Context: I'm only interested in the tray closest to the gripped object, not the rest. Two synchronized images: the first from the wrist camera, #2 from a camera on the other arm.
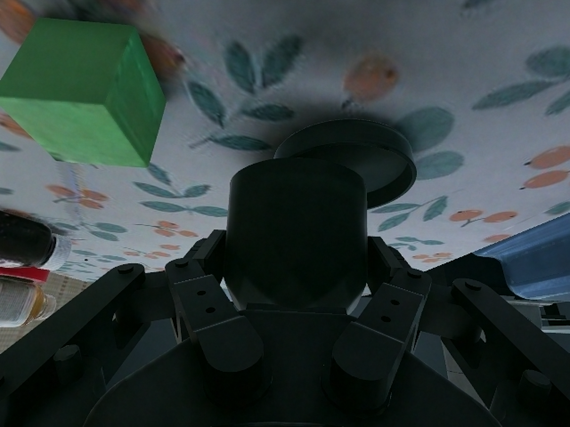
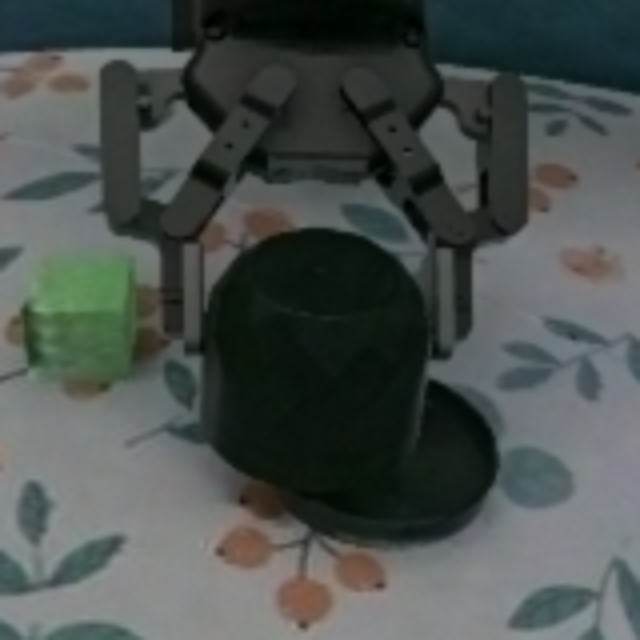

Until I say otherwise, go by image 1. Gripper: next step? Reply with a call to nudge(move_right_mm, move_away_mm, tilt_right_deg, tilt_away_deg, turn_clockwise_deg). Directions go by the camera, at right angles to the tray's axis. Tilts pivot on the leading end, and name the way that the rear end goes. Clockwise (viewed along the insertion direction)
nudge(25.2, 7.4, 0, -2, 0)
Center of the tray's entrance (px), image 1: [340, 185]
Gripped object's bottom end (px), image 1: [297, 194]
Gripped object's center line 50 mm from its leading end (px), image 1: [294, 282]
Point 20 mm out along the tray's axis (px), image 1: [341, 216]
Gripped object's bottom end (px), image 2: [309, 412]
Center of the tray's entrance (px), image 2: [381, 440]
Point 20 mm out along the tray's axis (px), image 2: [388, 401]
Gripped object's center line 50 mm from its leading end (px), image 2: [320, 310]
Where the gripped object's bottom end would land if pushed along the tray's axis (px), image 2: [307, 429]
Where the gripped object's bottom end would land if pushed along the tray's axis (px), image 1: [297, 180]
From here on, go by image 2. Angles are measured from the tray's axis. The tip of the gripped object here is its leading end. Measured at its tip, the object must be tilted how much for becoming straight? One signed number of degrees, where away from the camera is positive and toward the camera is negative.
-2°
